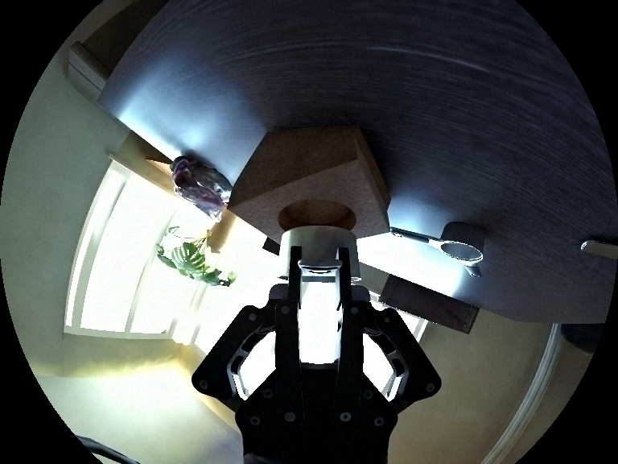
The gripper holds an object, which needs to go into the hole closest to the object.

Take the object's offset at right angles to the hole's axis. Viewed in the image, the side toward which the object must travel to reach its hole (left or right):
Left

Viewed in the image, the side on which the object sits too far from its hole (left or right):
Right

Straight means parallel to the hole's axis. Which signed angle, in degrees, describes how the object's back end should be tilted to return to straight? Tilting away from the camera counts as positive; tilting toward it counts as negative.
-10.8°

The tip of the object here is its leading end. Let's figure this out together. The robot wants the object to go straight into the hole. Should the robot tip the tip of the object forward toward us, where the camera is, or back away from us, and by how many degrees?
Back away from us, 10.8 degrees.

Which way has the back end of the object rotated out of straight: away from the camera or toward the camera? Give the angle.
Away from the camera, 10.8°

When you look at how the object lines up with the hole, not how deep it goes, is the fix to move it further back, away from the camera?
No

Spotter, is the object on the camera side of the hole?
No
